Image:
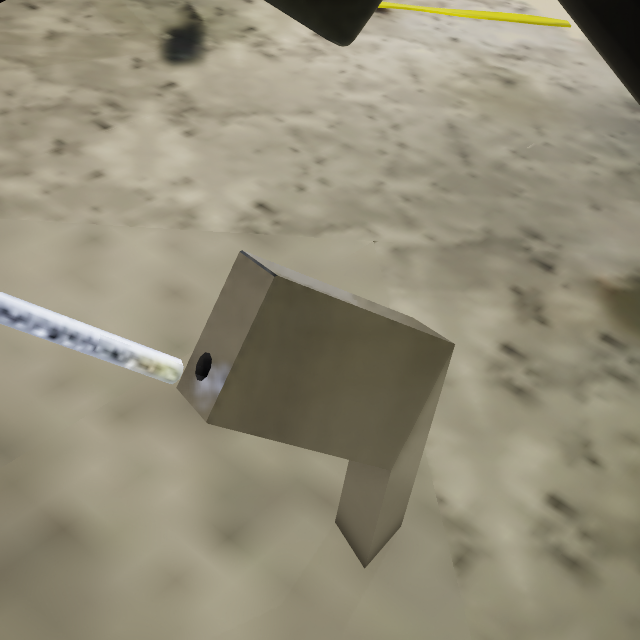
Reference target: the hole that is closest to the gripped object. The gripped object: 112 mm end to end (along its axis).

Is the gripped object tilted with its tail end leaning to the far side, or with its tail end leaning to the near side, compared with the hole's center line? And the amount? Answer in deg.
2 deg to the near side

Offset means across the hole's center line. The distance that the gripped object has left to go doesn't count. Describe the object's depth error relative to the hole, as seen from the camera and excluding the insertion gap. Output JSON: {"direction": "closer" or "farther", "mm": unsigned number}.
{"direction": "farther", "mm": 2.8}
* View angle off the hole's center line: 60 deg
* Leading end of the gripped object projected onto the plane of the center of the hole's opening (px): (194, 377)

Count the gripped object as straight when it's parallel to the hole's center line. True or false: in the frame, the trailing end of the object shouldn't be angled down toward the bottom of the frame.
False

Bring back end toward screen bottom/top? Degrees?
Toward screen bottom, 3°
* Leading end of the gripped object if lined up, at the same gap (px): (186, 361)
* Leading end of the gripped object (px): (176, 372)
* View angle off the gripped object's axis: 60 deg
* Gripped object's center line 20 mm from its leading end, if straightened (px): (99, 350)
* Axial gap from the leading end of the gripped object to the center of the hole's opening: 4.8 mm
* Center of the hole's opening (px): (203, 366)
